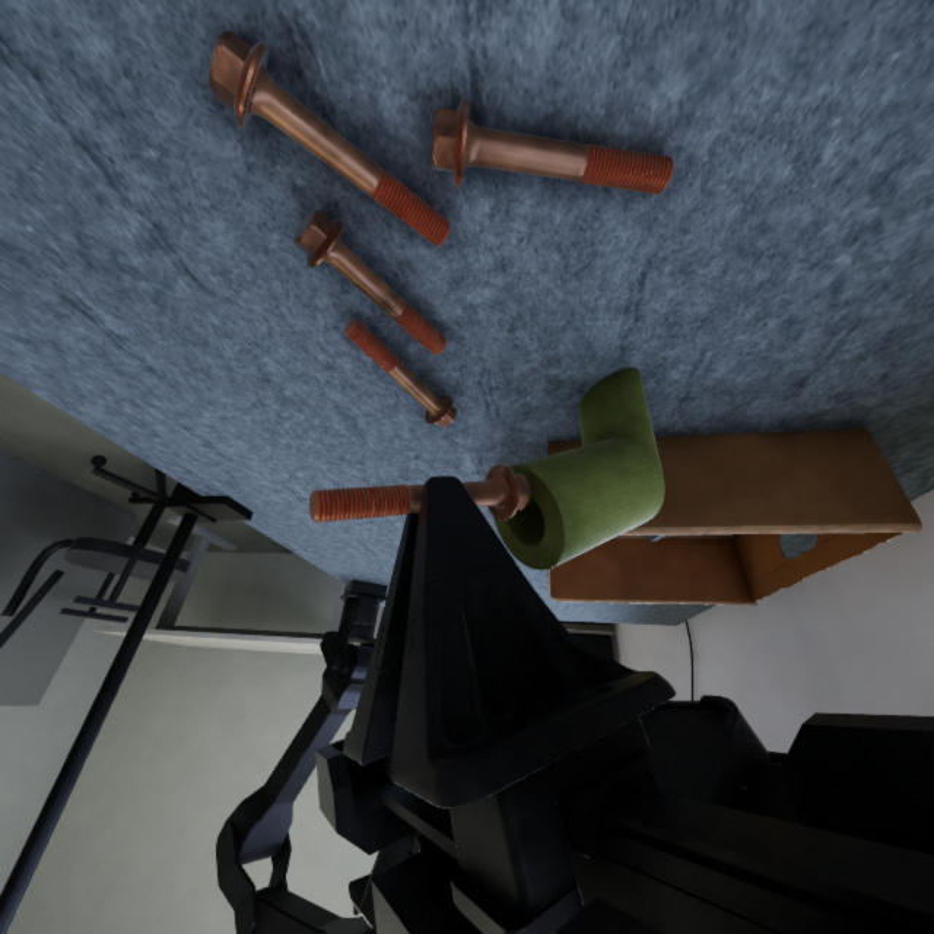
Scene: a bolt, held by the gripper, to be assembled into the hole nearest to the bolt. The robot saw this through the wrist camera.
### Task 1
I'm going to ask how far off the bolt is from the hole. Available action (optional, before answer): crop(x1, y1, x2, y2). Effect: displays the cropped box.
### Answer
crop(260, 340, 600, 680)
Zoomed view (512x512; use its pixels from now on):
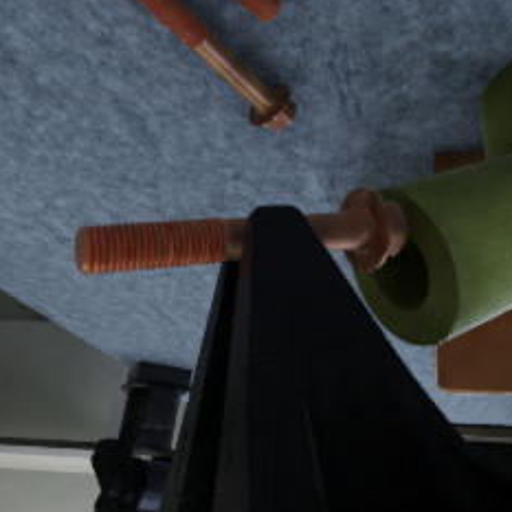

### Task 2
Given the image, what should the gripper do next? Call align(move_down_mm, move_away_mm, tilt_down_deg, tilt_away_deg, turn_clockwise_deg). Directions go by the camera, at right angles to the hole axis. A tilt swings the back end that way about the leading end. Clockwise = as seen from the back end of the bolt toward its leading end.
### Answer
align(10.6, 8.4, 10, 2, 0)

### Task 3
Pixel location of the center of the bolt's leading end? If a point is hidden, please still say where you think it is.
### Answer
(390, 227)

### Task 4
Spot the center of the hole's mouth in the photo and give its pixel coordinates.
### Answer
(397, 268)

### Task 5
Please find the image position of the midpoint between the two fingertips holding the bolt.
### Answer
(258, 219)

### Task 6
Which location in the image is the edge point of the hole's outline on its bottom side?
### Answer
(413, 310)

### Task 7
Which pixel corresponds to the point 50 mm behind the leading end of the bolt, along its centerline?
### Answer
(200, 241)

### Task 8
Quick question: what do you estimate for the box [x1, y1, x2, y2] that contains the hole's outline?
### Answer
[370, 226, 429, 310]

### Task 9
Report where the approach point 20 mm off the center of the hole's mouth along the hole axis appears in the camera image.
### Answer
(337, 291)

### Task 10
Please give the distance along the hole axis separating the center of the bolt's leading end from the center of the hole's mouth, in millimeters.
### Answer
4.1 mm

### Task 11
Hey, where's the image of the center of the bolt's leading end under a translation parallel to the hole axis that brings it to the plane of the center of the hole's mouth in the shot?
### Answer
(402, 223)

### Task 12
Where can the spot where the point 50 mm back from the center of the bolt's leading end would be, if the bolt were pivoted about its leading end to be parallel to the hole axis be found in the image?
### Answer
(207, 286)
